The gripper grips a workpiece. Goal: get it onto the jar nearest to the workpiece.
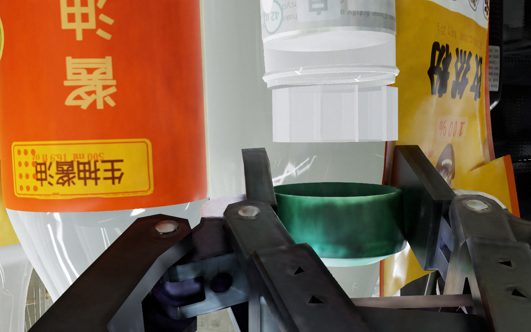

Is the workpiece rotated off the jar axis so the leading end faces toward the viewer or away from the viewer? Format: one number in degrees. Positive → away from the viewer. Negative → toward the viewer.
0

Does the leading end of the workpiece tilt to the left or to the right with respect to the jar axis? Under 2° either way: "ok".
ok

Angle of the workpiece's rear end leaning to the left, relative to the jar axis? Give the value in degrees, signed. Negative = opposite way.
1
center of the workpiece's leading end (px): [332, 188]
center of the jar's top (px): [333, 141]
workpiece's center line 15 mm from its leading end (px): [332, 239]
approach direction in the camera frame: [-0.02, -1.00, -0.06]
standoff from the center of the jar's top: 14 mm
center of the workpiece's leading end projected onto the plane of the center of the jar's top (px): [331, 141]
